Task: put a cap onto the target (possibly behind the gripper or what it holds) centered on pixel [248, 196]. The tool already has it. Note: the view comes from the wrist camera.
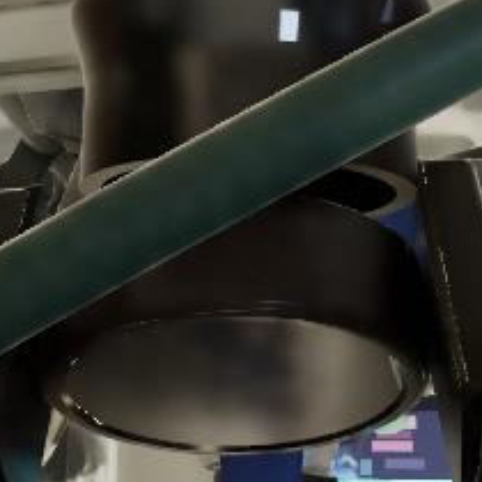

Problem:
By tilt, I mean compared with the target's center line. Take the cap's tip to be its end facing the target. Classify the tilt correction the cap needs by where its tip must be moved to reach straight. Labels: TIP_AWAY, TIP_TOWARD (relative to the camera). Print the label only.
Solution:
TIP_TOWARD
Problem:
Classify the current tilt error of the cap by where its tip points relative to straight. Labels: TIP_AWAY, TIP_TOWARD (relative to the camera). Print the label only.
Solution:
TIP_AWAY
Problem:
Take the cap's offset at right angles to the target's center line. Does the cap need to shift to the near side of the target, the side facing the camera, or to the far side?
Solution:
near
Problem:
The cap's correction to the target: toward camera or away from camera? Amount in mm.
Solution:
Toward camera, 6.0 mm.
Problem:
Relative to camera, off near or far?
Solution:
Far
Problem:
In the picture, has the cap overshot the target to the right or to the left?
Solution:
It has overshot to the left.
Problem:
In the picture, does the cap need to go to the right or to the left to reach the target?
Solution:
It needs to go to the right.
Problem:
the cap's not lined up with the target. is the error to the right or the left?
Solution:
to the left
